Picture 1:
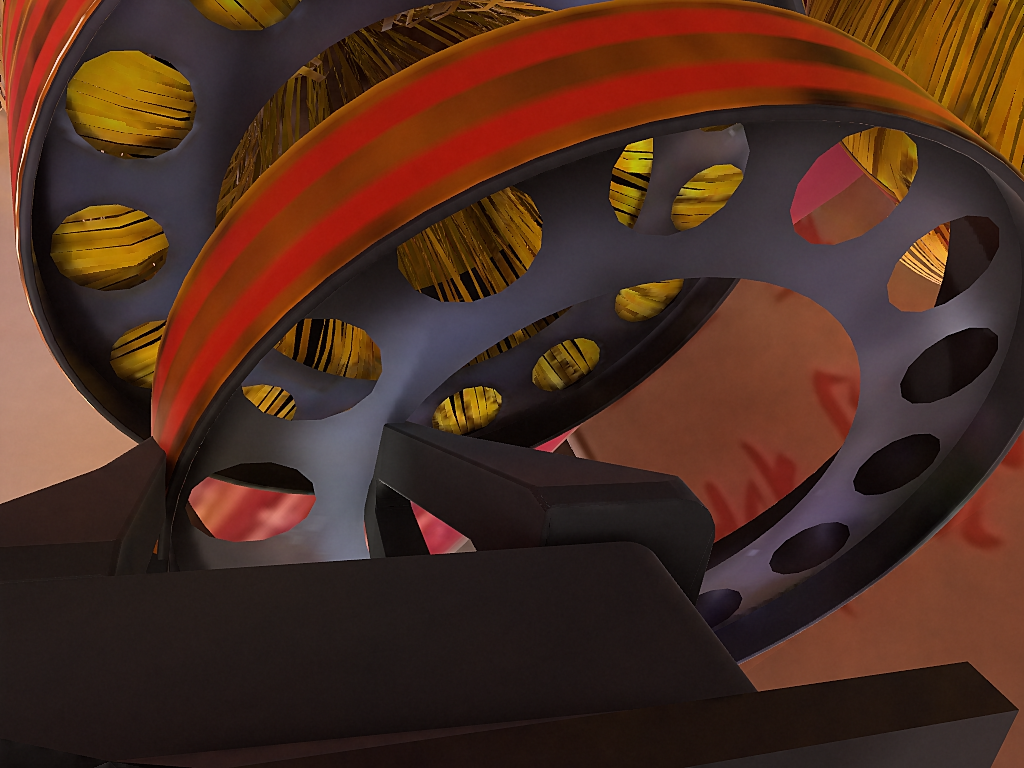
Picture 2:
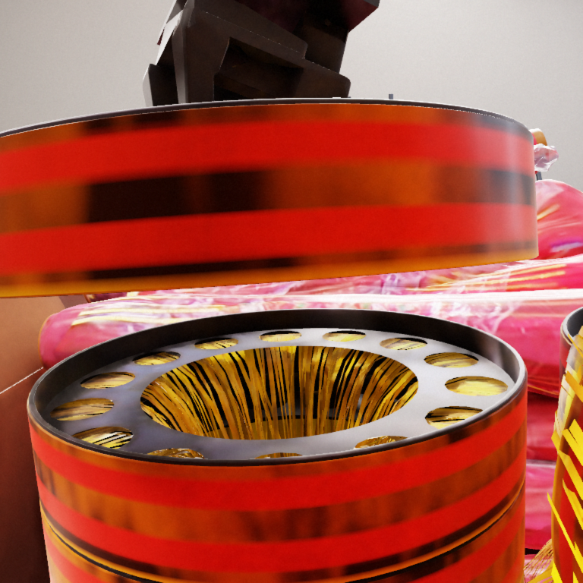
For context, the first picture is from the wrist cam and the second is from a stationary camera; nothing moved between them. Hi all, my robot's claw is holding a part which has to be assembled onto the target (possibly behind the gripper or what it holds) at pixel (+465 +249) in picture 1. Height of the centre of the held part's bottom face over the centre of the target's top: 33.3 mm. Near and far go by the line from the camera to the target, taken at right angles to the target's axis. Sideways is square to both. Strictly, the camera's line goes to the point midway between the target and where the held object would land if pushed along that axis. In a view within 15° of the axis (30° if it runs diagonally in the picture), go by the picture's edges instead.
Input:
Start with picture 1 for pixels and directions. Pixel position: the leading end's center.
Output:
[582, 399]
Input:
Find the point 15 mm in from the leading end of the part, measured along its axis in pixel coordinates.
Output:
[607, 453]
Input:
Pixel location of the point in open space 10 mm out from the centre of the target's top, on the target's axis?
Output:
[481, 280]
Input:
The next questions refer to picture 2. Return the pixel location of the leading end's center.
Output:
[251, 274]
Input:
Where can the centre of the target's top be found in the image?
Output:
[278, 356]
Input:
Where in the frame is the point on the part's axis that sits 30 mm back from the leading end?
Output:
[245, 177]
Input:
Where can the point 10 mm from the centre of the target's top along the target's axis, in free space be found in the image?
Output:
[276, 329]
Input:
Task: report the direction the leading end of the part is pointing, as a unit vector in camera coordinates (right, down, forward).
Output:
[0.07, 1.00, 0.06]
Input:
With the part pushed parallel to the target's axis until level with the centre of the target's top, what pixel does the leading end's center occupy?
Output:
[258, 376]
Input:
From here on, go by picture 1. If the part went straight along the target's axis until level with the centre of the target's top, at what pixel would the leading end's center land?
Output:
[522, 293]
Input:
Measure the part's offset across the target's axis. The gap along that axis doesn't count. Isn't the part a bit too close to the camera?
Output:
No
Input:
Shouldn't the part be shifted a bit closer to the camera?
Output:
Yes
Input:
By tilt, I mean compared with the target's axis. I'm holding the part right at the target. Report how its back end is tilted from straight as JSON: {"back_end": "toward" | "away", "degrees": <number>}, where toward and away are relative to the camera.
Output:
{"back_end": "toward", "degrees": 6}
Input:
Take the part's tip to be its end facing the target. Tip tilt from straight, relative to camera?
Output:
6° away from the camera.
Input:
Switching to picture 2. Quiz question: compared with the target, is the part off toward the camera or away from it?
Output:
Toward it
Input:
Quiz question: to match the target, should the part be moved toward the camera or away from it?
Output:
Away from it
